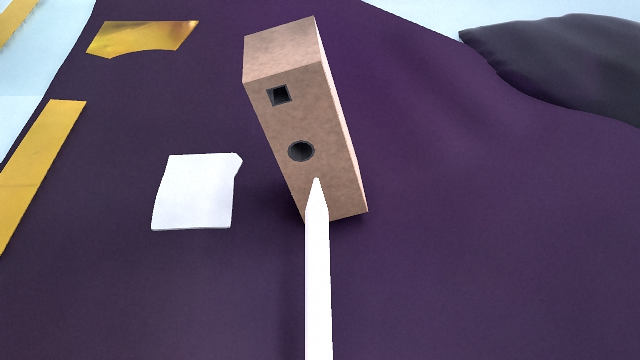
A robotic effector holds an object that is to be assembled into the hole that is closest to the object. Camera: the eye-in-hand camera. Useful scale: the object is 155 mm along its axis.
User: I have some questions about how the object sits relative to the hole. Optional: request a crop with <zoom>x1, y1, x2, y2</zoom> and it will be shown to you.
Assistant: <zoom>230, 120, 380, 270</zoom>
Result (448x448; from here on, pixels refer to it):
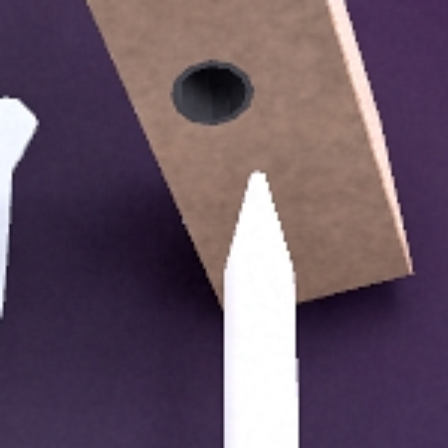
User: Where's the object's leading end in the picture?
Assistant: x=257, y=173
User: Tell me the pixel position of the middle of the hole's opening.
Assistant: x=212, y=93
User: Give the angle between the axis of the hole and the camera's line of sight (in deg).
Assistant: 39 deg
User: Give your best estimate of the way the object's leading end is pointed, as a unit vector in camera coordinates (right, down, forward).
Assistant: [-0.02, -0.82, 0.58]
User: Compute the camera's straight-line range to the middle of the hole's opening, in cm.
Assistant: 22.3 cm
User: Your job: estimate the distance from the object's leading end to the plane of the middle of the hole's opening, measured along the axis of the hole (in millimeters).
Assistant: 25.0 mm
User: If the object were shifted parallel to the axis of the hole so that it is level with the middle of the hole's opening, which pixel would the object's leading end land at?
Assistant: x=243, y=56
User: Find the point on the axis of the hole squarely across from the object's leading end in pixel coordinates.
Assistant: x=223, y=211
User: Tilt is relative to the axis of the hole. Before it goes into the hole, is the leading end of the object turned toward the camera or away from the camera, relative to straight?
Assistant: toward
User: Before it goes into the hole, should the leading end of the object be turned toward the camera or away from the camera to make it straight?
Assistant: away
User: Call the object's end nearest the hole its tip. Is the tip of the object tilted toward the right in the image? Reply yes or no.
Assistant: yes
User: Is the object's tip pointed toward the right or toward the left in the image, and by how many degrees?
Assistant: Toward the right, 5°
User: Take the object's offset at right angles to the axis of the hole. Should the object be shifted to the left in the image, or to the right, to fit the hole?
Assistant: It should be shifted to the left.
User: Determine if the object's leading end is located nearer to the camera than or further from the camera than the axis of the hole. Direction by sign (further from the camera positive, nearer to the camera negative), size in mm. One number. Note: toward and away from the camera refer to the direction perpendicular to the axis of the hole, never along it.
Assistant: -6.1
